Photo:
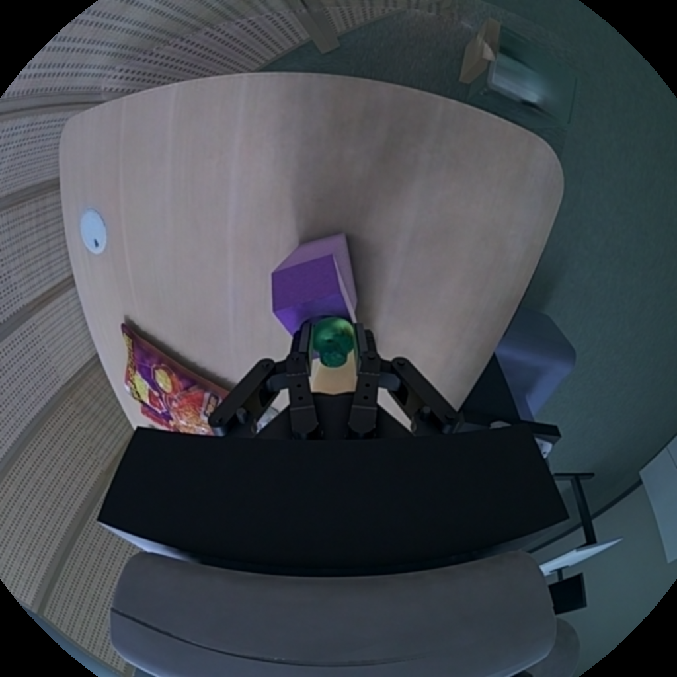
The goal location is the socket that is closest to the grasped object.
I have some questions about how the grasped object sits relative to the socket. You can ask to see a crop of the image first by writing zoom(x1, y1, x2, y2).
zoom(260, 280, 380, 400)
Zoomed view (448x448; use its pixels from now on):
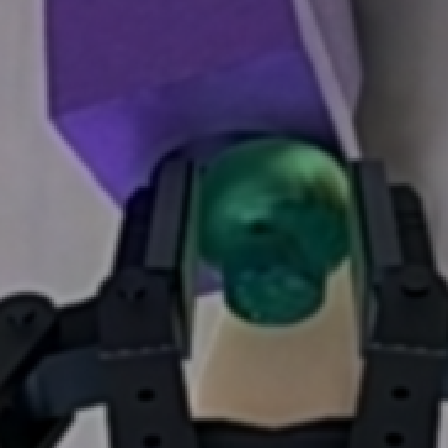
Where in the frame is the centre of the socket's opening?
(227, 177)
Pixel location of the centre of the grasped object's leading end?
(273, 189)
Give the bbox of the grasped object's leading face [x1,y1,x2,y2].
[198, 136, 347, 237]
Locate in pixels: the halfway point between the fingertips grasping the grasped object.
(273, 215)
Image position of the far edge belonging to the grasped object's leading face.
(278, 236)
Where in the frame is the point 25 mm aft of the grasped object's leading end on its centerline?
(274, 284)
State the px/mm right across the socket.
4.7
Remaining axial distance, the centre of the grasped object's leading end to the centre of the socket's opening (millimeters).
4 mm
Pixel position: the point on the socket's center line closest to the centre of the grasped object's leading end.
(230, 195)
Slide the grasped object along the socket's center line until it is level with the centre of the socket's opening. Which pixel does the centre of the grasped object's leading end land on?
(269, 171)
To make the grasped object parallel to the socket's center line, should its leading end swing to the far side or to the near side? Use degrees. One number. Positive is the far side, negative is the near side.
-11
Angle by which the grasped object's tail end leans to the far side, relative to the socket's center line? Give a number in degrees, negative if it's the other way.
-11
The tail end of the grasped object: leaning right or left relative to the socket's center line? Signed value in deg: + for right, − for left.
-7
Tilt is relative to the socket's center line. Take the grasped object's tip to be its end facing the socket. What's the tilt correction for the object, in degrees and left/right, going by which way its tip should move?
7° left
